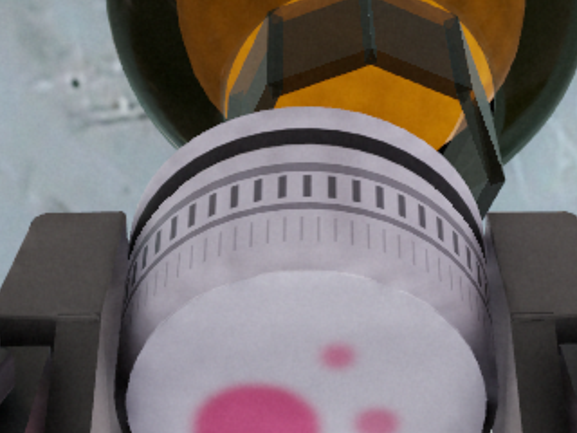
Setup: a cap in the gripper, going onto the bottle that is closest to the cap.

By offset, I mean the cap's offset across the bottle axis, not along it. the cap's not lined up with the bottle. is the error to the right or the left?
to the left

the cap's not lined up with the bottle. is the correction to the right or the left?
to the right

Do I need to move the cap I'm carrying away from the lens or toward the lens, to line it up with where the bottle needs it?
I need to move it toward the lens.

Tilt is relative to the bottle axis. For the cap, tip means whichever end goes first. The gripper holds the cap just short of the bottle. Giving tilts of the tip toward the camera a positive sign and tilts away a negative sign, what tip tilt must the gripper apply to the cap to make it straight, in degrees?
-6.6°

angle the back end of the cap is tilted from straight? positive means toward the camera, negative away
-6.6°

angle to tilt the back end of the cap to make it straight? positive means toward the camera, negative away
+6.6°
